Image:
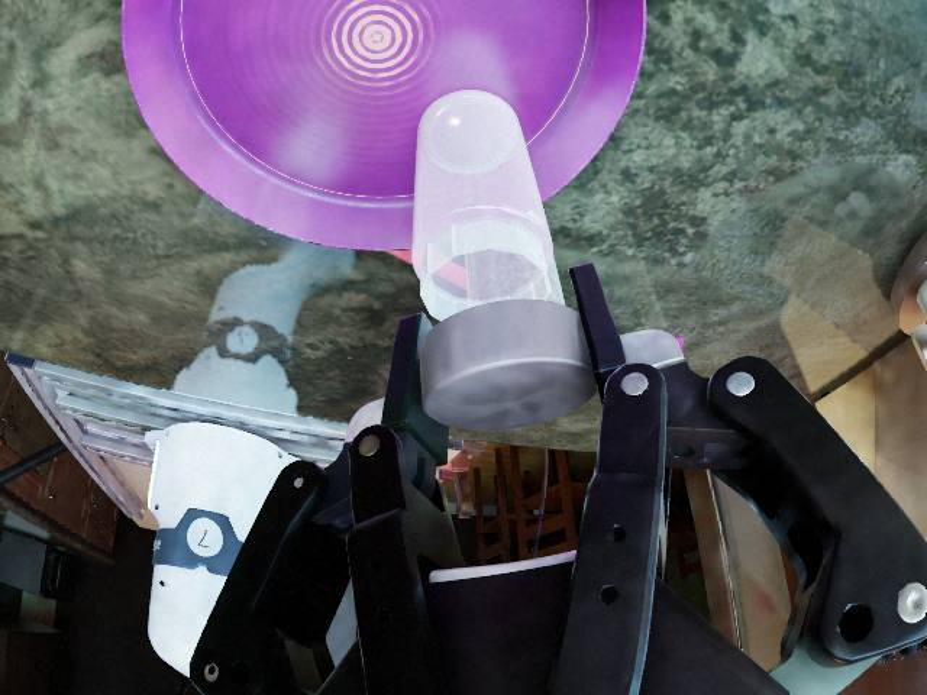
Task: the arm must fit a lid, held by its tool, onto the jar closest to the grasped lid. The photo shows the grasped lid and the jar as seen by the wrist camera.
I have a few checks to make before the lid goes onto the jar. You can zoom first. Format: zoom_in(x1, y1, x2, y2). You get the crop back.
zoom_in(360, 210, 620, 470)
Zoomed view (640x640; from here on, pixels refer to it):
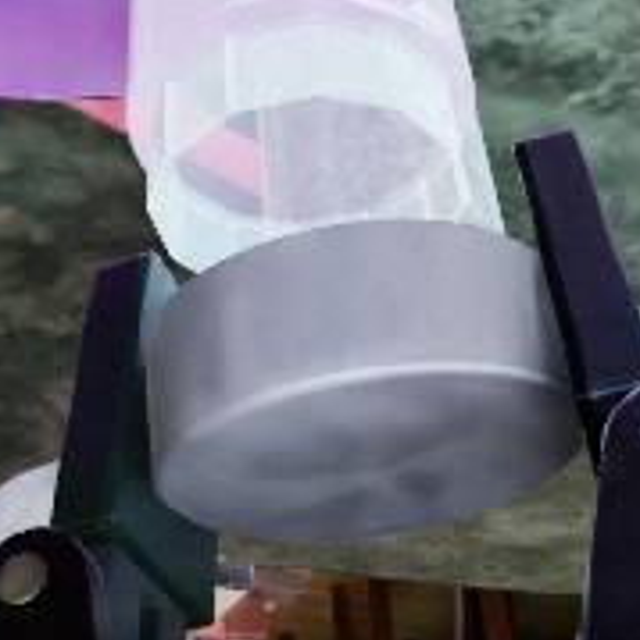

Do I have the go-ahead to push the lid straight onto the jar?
Not yet. Tilt the lid's rear end 2 degrees left and 6 degrees toward the camera, pivoting on its leading end. Move the lid 3.1 mm left and 2.3 mm away from the camera. Then push it straight on.

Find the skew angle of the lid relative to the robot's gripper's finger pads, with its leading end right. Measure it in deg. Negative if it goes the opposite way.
0

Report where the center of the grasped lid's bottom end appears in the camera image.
(355, 335)

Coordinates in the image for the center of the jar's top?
(311, 204)

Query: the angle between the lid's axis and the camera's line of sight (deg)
62 degrees

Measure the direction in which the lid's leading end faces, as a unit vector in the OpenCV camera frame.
[-0.10, -0.88, 0.47]

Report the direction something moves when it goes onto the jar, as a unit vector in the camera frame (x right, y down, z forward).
[-0.05, -0.83, 0.56]

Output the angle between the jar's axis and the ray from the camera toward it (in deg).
49 degrees

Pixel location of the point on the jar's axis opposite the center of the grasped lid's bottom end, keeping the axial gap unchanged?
(326, 350)

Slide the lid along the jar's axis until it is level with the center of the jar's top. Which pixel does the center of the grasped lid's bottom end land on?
(337, 188)

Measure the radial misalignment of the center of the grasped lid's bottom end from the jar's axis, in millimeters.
3.9 mm
